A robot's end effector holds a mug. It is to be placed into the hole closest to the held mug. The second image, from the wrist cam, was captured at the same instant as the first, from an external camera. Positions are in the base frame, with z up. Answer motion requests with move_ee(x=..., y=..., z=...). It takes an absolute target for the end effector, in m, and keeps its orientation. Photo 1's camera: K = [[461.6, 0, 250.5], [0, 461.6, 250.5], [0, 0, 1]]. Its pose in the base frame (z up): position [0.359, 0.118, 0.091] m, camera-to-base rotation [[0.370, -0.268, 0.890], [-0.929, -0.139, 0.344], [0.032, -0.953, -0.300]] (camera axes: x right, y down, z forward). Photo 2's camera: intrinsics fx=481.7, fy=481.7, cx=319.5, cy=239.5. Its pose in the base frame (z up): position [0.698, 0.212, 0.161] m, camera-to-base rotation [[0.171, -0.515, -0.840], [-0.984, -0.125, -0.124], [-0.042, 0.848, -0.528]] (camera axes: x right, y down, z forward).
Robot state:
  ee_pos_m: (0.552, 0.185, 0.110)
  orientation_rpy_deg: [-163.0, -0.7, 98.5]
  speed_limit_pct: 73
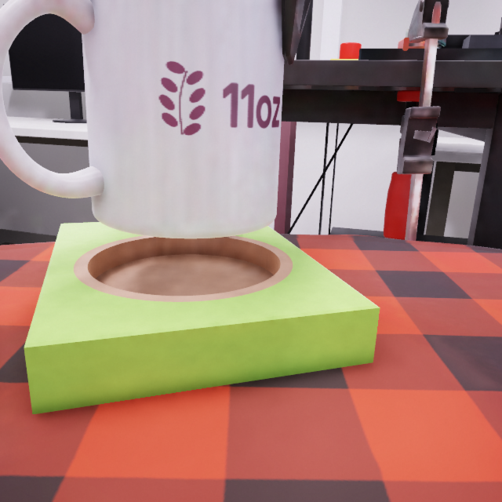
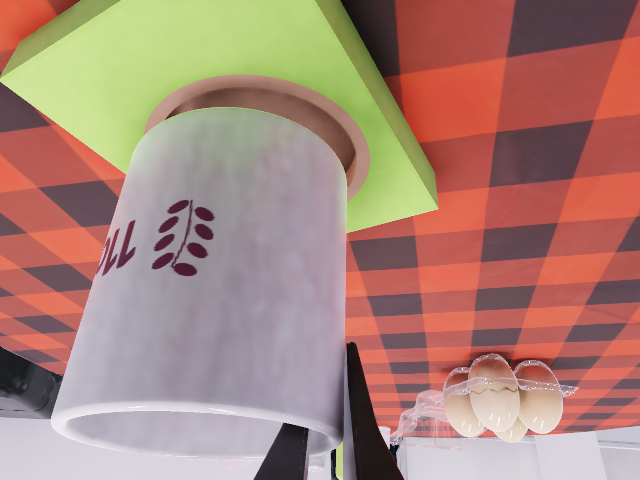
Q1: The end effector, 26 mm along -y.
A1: move_ee(x=0.552, y=0.159, z=0.110)
